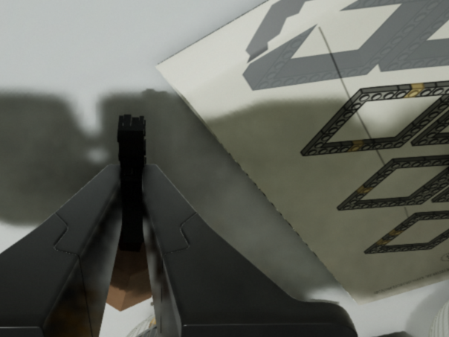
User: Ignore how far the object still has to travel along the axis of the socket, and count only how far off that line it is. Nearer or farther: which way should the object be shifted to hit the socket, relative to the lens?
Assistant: Farther
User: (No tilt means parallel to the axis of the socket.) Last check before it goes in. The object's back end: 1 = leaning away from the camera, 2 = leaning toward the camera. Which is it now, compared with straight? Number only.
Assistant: 1
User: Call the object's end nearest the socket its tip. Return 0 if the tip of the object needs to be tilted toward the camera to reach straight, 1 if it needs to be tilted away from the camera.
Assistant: 1
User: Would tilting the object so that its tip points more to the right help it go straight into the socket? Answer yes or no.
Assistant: no
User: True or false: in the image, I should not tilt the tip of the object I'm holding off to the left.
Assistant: False
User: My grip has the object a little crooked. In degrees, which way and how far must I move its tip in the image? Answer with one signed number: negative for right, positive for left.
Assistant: 10.9°
